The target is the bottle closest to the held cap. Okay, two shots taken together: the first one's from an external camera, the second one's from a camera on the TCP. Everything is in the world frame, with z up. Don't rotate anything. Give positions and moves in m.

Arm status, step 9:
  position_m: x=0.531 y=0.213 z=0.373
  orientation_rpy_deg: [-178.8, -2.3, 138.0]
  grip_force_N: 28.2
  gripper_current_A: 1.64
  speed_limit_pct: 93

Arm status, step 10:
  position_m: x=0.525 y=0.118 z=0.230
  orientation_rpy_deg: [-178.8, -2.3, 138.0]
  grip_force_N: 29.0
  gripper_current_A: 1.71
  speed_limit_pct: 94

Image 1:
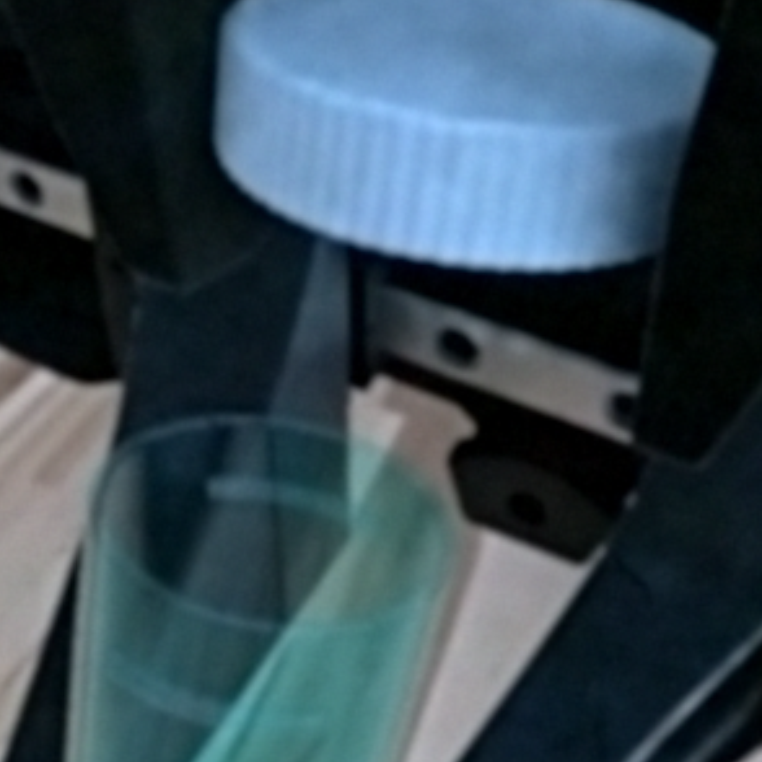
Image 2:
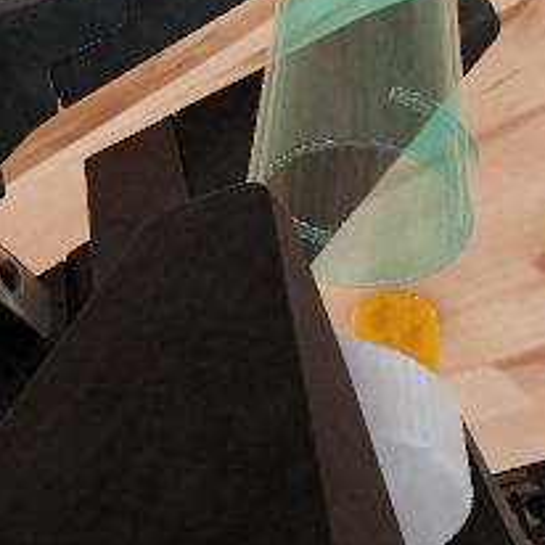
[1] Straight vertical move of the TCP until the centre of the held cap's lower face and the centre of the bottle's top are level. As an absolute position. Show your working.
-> Now at x=0.525 y=0.118 z=0.230
Move by x=0.000 y=0.000 z=-0.025
x: 0.525 + 0.000 = 0.525
y: 0.118 + 0.000 = 0.118
z: 0.230 - 0.025 = 0.205
Final answer: x=0.525 y=0.118 z=0.205

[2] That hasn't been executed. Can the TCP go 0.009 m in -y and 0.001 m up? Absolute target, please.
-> x=0.525 y=0.109 z=0.231
